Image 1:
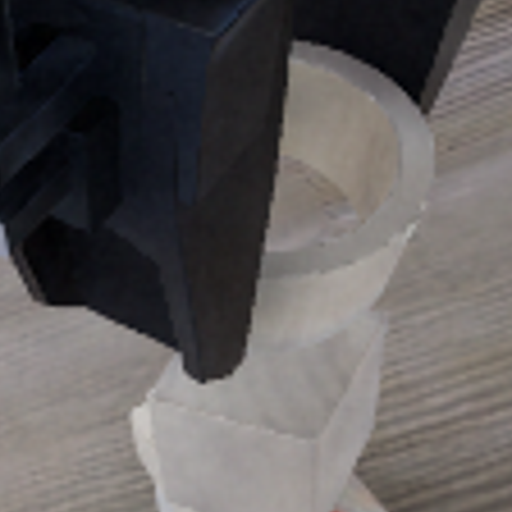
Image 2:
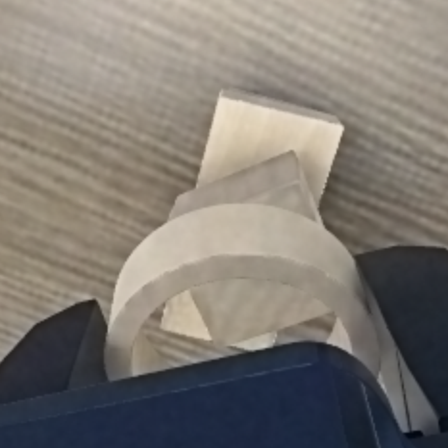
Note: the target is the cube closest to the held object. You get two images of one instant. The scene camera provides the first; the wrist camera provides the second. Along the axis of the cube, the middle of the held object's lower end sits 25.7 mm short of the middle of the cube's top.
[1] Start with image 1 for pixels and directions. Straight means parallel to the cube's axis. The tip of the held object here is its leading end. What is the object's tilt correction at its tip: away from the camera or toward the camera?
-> The tip needs 7.4° toward the camera.
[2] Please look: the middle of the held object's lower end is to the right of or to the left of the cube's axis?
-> Left
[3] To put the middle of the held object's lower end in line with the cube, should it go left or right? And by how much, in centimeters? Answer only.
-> Right, 0.35 cm
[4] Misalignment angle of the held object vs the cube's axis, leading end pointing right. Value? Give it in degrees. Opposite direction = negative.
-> -11.5
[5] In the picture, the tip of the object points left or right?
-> left
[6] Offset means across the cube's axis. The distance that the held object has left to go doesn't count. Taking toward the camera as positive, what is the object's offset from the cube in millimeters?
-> 1.0 mm
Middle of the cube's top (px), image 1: [265, 354]
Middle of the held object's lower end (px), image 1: [238, 234]
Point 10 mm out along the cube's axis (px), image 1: [265, 309]
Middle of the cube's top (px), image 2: [256, 270]
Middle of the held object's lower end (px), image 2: [237, 311]
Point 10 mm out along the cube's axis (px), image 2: [256, 288]
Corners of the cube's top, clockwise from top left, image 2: [160, 232], [303, 176], [351, 307], [214, 354]
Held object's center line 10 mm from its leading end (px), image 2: [239, 348]
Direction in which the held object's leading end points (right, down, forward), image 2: [0.06, -0.59, 0.80]
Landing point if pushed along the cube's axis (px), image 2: [239, 262]
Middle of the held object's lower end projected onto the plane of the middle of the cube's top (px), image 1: [243, 360]
